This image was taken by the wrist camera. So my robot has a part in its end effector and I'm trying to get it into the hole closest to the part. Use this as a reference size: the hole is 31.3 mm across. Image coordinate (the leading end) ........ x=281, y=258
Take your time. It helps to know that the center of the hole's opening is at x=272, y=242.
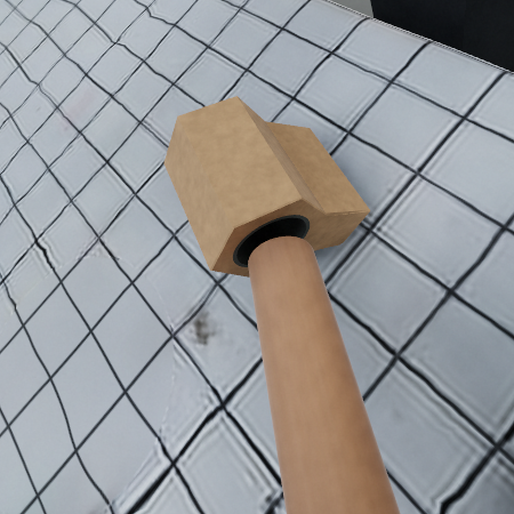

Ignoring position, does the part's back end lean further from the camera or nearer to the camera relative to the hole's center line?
Nearer
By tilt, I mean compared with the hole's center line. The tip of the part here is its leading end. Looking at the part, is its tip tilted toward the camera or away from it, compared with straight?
away
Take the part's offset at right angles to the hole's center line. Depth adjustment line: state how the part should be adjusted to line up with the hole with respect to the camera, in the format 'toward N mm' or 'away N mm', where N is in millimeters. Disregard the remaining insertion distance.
away 2.2 mm
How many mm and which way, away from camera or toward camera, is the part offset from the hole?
2.2 mm toward the camera.
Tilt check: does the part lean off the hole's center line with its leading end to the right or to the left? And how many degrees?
Right, 12 degrees
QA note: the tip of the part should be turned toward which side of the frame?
Left
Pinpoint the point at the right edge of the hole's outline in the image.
x=306, y=224
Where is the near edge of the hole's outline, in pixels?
x=264, y=226
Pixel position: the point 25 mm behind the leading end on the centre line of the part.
x=294, y=313
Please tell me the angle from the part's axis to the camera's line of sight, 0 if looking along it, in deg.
51 degrees
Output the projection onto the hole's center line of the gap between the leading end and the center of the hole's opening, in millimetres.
8.9 mm
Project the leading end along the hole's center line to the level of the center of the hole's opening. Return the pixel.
x=271, y=240
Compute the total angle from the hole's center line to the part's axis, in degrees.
20 degrees
